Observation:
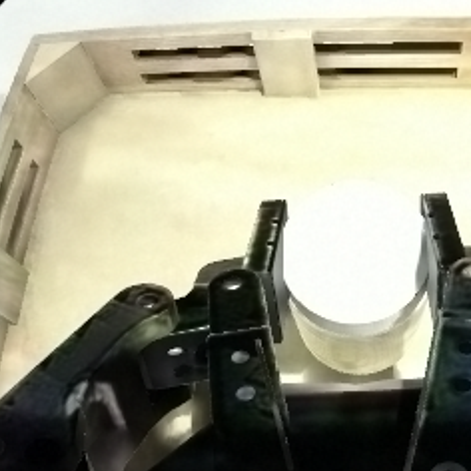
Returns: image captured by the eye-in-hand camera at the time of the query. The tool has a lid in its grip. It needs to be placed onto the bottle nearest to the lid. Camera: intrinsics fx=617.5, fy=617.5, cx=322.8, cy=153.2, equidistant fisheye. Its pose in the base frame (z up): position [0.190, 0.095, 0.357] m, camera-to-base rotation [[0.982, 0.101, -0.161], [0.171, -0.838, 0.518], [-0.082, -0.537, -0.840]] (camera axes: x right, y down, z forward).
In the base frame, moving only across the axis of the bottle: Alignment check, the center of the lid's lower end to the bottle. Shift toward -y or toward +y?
+y
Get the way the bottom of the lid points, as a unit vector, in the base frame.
[0.00, 0.02, -1.00]
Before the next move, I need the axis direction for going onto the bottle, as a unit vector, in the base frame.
[0.00, 0.00, -1.00]
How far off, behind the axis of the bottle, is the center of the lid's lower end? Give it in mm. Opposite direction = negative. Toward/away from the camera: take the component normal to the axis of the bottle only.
-21
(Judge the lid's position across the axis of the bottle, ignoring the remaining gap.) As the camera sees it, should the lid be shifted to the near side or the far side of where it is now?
the far side
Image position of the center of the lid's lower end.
(356, 264)
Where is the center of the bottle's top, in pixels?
(354, 226)
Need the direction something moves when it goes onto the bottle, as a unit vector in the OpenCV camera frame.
[0.08, 0.54, 0.84]
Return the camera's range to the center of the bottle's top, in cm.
19.4 cm
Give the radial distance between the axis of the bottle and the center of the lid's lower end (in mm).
21 mm
